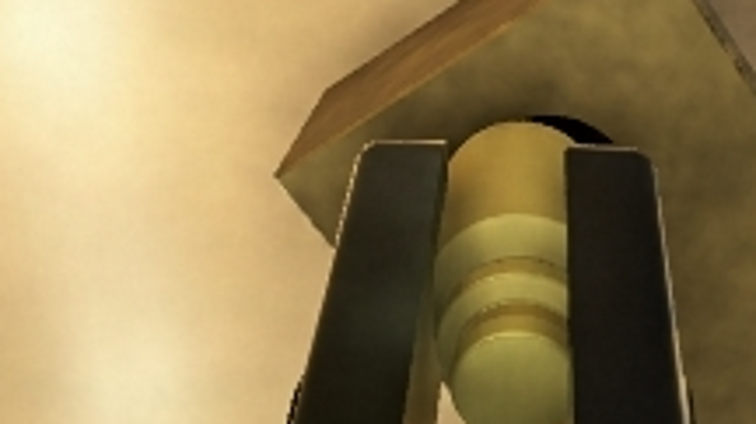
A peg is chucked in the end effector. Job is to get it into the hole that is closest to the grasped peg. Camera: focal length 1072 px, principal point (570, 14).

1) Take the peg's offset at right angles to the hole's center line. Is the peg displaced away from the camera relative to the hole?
No

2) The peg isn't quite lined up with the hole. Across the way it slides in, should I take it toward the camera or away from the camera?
away

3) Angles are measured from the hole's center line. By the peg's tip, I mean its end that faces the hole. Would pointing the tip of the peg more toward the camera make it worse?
Yes

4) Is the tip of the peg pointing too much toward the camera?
Yes

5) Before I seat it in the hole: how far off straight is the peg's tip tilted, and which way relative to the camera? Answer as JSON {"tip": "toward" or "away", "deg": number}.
{"tip": "toward", "deg": 3}

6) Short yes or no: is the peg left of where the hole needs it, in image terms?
Yes

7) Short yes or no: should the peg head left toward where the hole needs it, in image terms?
No
